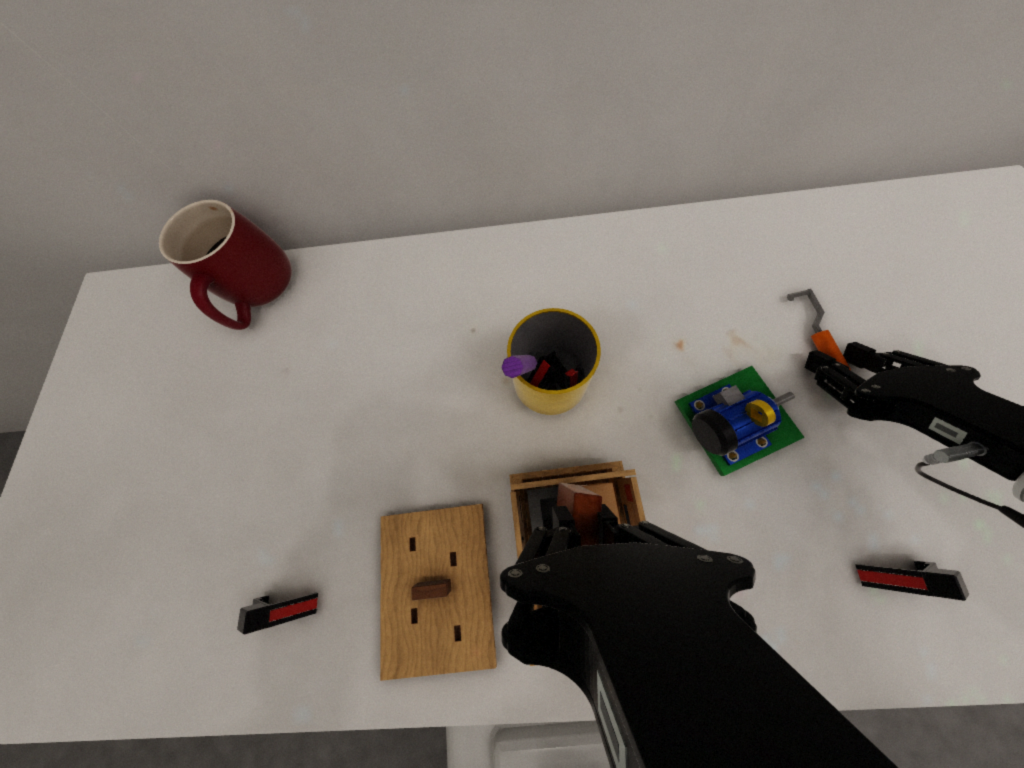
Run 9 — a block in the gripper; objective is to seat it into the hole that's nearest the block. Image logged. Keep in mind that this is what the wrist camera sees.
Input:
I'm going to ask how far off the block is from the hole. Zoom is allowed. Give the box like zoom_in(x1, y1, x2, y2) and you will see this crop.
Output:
zoom_in(500, 440, 620, 560)
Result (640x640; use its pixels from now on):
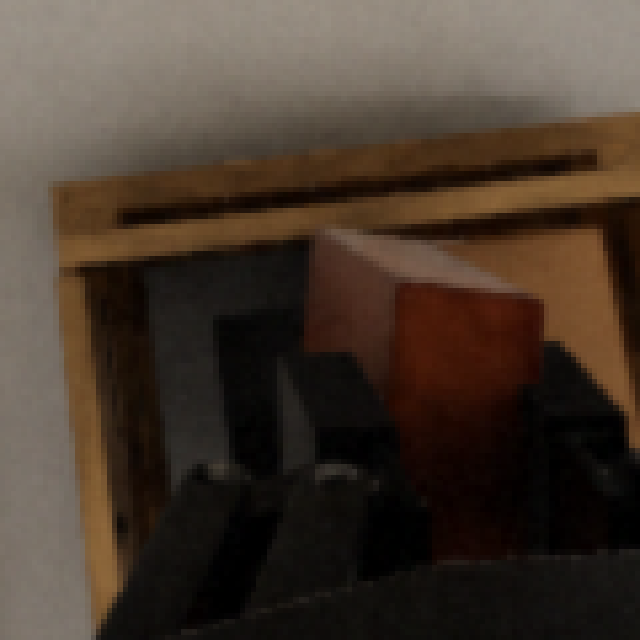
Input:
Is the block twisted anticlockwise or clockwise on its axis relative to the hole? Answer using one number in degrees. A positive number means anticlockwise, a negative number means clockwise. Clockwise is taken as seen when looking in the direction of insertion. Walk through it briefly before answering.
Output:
Across its leading end, its midline runs from x=348, y=460 to x=369, y=232
Matched to the hole, that would run from x=375, y=460 to x=342, y=232
So it's rolled about 14° clockwise
Answer: -14
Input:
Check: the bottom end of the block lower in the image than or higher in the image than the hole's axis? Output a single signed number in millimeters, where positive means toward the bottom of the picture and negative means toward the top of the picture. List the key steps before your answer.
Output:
Leading end at x=359, y=345, hole at x=287, y=425
Gap along the axis ≈ 7.9 mm
Pushed straight in, it lands at x=354, y=342
Its miss has a component of 83.8 px toward the top of the picture
Scale that way ≈ 7.96 px/mm
Offset = 83.8 / 7.96 = 10.5 mm
Answer: -10.5
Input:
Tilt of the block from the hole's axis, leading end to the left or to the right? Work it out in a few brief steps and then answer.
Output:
Leading end at x=359, y=345
50 mm back along its center line: x=442, y=421
If it were straight, that would be at x=399, y=369
The difference has a component of 40.0 px to the right
At about 9.77 px/mm, that's 40.0 / 9.77 = 4.1 mm
Its rear end leans asin(4.1 / 50) = 5° that way, so its leading end points to the left
Answer: Left
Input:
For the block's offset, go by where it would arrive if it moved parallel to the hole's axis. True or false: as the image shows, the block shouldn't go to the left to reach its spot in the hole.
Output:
False
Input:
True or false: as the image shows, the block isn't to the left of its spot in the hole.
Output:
True
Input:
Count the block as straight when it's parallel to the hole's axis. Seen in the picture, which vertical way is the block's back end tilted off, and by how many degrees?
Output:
Down, 6°
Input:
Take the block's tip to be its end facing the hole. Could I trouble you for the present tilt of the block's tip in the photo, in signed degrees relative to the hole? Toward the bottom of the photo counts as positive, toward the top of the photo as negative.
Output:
-6°
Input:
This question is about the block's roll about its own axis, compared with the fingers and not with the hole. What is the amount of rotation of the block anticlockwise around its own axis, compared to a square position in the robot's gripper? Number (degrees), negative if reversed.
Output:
-10
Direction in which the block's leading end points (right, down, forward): [-0.01, 0.20, 0.98]
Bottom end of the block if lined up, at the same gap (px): x=289, y=431
